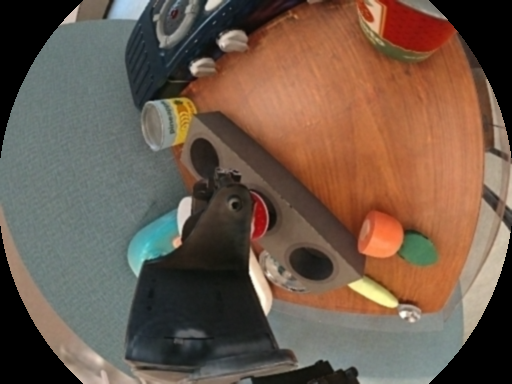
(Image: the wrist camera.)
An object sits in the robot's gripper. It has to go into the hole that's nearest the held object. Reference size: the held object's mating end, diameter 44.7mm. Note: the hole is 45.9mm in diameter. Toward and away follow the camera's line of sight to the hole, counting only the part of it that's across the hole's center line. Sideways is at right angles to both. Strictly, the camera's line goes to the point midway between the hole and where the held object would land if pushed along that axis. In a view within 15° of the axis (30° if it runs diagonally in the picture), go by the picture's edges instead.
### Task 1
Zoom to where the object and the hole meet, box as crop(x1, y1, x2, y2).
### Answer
crop(210, 160, 310, 260)
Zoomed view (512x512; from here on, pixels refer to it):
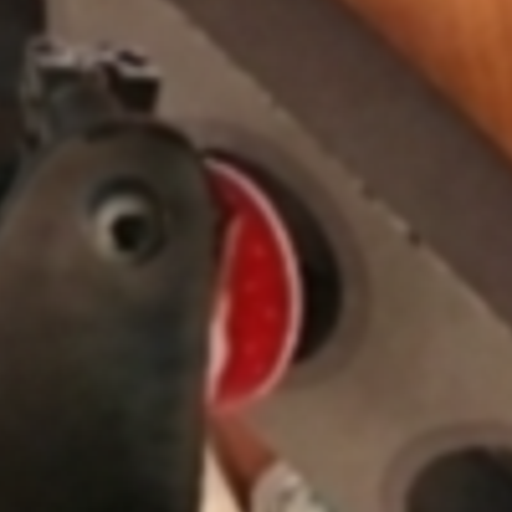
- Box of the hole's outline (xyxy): [131, 147, 341, 366]
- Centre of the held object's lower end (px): (203,283)
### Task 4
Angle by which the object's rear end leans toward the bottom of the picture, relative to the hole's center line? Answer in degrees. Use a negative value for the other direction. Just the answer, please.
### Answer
-18.5
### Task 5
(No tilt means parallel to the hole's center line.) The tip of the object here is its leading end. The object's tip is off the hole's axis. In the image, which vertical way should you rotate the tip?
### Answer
Up
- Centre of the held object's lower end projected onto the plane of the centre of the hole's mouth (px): (229,260)
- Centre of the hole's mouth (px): (229,262)
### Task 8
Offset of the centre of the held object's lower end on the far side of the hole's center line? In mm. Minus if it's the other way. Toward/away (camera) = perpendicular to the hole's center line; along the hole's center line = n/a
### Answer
-0.4
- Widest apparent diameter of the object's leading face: 248 px
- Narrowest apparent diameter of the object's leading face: 179 px
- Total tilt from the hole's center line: 19.9°
